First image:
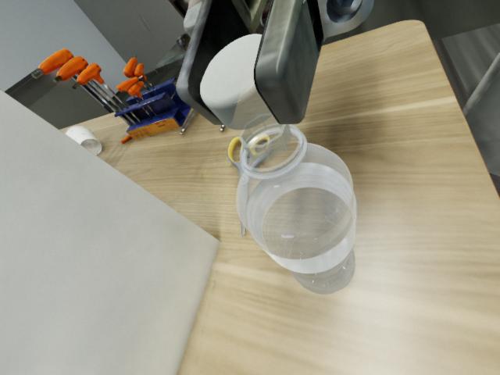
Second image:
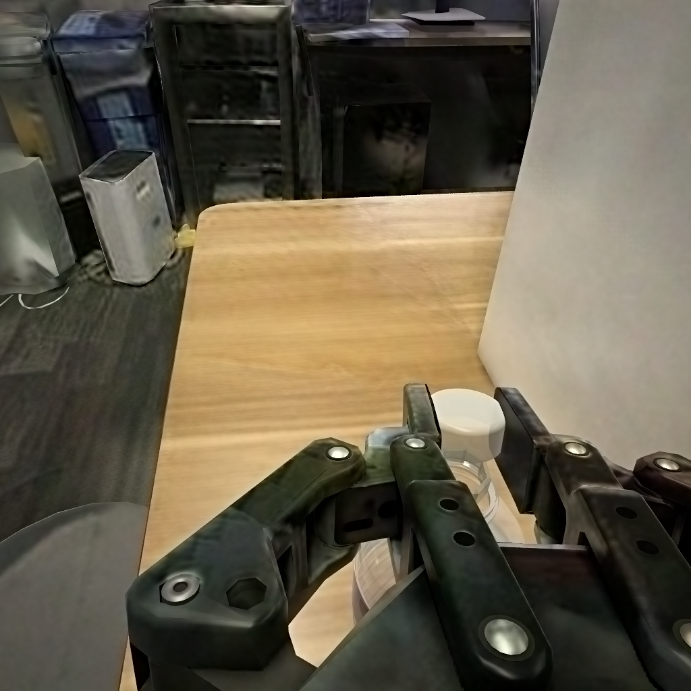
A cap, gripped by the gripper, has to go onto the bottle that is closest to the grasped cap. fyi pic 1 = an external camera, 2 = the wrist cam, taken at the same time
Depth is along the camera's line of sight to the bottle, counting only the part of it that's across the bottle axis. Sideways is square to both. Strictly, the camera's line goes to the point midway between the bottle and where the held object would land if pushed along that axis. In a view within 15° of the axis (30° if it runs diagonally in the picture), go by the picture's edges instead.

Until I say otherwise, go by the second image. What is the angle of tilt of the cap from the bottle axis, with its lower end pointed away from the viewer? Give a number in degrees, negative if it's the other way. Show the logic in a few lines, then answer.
If it were straight, the cap would be seen about 43° from end-on
It's seen about 56° from end-on
Its top leans 56 - 43 = 13° away from the viewer, so its lower end points toward the viewer
Answer: -13

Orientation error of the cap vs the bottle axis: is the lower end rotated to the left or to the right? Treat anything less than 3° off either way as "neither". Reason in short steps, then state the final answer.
Lower end at (461, 438)
10 mm back along its center line: (464, 411)
If it were straight, that would be at (466, 415)
The difference has a component of 3.0 px to the left
At about 3.4 px/mm, that's 3.0 / 3.4 = 0.9 mm
Its top leans asin(0.9 / 10) = 5° that way, so its lower end points to the right
Answer: right

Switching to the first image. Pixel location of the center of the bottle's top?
(261, 129)

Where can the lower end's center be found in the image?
(251, 96)

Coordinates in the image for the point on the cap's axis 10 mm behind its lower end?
(235, 71)

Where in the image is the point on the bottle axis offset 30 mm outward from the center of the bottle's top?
(224, 46)

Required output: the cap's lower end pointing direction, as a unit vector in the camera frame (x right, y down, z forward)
[0.46, 0.34, 0.82]

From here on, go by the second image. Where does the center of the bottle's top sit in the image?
(460, 469)

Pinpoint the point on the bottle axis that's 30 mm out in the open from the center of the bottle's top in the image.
(476, 405)

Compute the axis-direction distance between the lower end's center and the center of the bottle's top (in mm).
14.6

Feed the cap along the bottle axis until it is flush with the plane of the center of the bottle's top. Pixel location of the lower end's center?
(453, 467)

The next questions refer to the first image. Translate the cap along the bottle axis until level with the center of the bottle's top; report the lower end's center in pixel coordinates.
(265, 130)

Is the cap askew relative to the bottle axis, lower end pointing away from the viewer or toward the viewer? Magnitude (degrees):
11° away

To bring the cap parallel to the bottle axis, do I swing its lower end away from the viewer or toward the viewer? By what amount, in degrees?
11° toward
